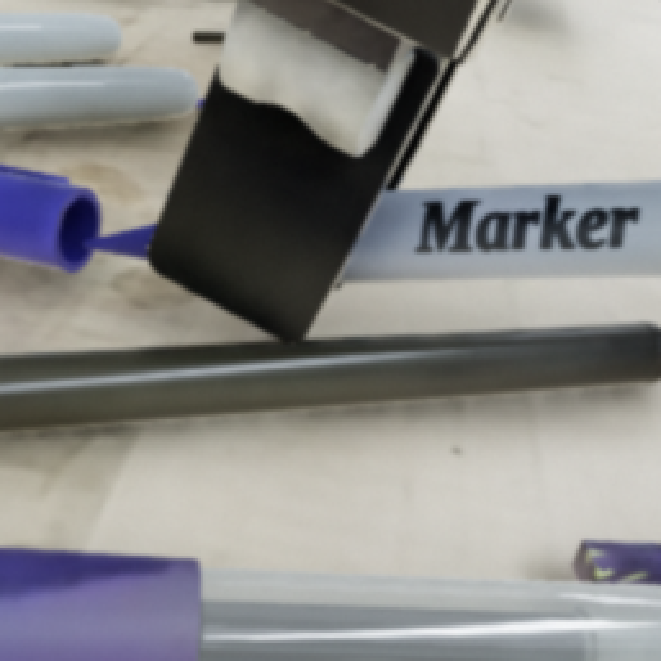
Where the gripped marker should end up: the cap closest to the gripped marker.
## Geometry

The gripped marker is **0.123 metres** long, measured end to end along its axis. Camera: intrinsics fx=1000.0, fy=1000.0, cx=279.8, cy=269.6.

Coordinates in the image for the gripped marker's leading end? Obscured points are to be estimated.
(84, 244)

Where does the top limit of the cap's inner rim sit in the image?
(85, 196)

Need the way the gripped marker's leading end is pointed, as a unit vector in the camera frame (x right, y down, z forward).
[-0.94, 0.02, 0.33]

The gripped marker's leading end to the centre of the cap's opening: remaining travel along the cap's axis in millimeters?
2 mm

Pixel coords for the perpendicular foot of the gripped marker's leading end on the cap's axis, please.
(92, 233)

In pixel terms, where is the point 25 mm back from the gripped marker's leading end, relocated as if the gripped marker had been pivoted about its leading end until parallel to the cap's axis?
(255, 280)

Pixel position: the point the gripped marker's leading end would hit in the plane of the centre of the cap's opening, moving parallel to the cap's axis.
(69, 241)

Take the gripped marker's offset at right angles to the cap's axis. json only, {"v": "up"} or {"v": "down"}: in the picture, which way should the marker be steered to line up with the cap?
{"v": "up"}

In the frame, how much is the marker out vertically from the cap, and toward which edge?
2 mm, toward the bottom edge

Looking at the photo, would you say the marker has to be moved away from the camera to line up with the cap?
Yes

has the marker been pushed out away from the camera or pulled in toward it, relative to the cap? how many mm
pulled in toward the camera, 2 mm

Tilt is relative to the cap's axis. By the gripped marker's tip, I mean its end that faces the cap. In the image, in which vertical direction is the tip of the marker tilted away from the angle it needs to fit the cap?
Down
